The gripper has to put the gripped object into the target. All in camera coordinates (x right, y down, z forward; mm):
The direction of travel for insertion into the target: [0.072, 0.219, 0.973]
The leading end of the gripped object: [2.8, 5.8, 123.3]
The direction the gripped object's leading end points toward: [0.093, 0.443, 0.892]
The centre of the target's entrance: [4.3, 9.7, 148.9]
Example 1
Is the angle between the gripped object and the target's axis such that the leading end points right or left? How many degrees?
1° right

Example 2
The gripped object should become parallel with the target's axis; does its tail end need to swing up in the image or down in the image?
Down

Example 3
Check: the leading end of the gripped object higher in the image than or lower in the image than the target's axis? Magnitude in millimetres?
1.8 mm lower

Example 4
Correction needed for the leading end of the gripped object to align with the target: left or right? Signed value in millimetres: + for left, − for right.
0.3
